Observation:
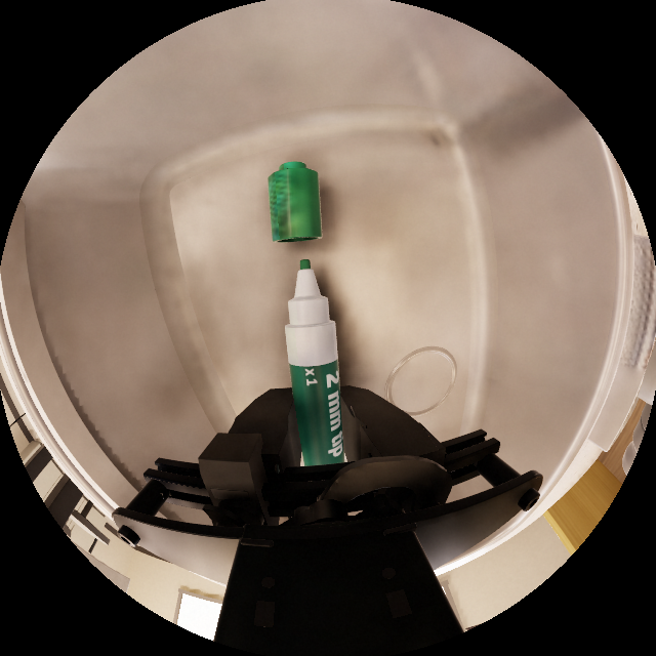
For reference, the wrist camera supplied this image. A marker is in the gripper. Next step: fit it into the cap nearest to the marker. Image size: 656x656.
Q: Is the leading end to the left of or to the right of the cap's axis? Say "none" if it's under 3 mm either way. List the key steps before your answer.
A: Leading end at (304, 259), cap at (297, 239)
Gap along the axis ≈ 7.1 mm
Pushed straight in, it lands at (303, 239)
Its miss has a component of 5.7 px to the right
Scale that way ≈ 2.96 px/mm
Offset = 5.7 / 2.96 = 1.9 mm
Answer: none
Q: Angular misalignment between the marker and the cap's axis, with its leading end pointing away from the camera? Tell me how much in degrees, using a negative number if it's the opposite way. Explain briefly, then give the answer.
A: If it were straight, the marker would be seen about 90° from end-on
It's seen about 80° from end-on
Its tail end leans 90 - 80 = 10° nearer to the camera, so its leading end points further from the camera
Answer: 10
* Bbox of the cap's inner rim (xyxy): [276, 237, 318, 242]
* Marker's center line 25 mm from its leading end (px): (310, 332)
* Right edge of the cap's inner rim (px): (318, 238)
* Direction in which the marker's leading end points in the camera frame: [-0.08, -0.99, -0.13]
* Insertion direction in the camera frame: [-0.07, -0.95, -0.31]
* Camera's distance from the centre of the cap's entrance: 8.0 cm
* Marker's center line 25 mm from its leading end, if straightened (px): (310, 329)
